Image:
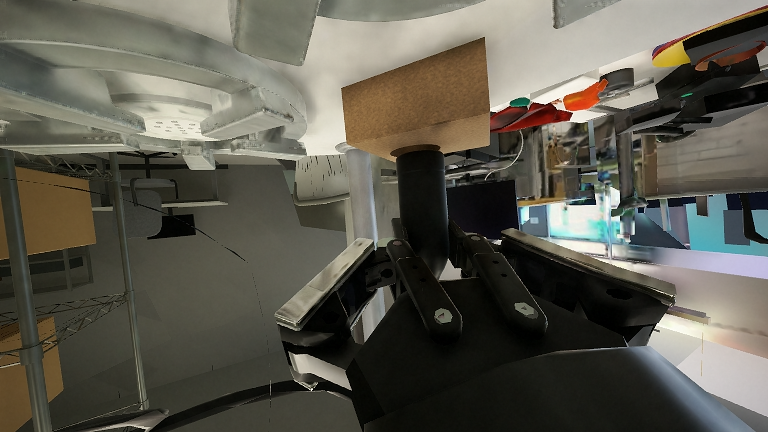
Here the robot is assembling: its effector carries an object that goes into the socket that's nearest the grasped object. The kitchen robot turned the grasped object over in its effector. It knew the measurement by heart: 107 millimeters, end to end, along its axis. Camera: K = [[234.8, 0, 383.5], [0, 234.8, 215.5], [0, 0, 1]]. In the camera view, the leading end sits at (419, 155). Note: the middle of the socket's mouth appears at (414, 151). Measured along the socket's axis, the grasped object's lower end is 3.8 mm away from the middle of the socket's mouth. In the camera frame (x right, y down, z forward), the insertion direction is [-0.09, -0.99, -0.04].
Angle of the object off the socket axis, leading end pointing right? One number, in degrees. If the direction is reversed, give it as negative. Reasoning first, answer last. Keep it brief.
Leading end at (419, 155)
50 mm back along its center line: (424, 230)
If it were straight, that would be at (425, 229)
The difference has a component of 1.5 px left
At about 1.51 px/mm, that's 1.5 / 1.51 = 1.0 mm
Its back end leans asin(1.0 / 50) = 1° that way, so its leading end points right
Answer: +1
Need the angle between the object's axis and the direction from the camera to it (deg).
77 degrees
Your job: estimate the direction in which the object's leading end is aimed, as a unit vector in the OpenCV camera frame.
[-0.07, -1.00, -0.02]
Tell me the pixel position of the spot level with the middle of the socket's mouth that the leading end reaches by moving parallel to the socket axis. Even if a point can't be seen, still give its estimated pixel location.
(418, 149)
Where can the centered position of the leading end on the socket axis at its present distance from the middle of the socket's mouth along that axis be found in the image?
(415, 157)
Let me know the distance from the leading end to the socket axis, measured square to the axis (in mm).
4.7 mm
